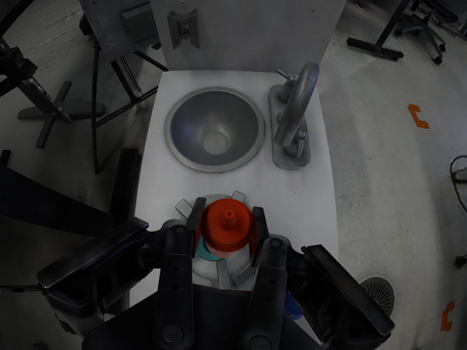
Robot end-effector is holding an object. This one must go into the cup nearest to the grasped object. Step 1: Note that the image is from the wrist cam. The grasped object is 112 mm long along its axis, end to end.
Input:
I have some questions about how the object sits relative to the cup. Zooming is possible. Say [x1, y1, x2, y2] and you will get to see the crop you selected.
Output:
[160, 170, 290, 300]
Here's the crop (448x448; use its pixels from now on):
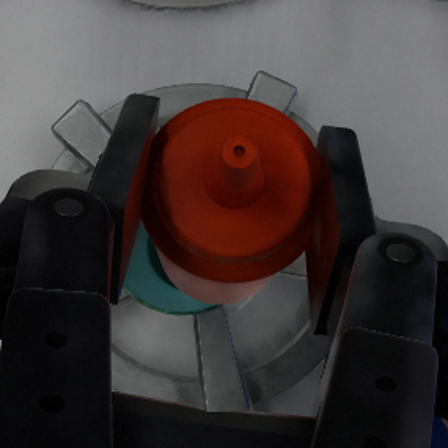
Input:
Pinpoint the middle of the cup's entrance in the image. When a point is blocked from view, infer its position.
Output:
[183, 234]
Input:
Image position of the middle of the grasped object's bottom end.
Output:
[219, 244]
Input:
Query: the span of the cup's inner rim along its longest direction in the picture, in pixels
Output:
156 px
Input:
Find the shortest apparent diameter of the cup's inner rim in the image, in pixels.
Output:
152 px
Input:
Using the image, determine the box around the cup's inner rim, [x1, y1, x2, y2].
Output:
[105, 158, 261, 311]
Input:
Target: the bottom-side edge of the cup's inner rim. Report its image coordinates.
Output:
[182, 312]
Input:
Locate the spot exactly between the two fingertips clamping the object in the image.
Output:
[235, 155]
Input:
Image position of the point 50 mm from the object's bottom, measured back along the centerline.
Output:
[225, 217]
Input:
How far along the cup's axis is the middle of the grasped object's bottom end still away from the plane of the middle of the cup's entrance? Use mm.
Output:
Hard to tell from nearly end-on: probably 0 to 22 mm. A side view would settle it.
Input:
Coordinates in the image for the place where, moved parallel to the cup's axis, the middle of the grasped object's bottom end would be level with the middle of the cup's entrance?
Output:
[219, 245]
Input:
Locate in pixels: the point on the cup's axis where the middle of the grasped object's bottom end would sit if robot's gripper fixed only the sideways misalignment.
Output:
[181, 232]
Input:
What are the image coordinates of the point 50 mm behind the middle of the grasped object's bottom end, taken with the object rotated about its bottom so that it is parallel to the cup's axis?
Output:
[216, 231]
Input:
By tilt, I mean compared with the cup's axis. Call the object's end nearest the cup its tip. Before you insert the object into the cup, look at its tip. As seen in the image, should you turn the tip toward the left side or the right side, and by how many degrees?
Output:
The right side, 2 degrees
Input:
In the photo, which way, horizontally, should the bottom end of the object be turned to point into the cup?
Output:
Right
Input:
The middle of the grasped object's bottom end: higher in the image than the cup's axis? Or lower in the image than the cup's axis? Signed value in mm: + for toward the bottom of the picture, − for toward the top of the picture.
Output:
3.2
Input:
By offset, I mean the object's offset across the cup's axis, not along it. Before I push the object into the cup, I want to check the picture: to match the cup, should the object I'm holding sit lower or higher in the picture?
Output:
higher
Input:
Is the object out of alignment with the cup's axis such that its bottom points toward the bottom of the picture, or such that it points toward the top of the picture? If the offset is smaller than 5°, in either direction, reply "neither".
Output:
neither
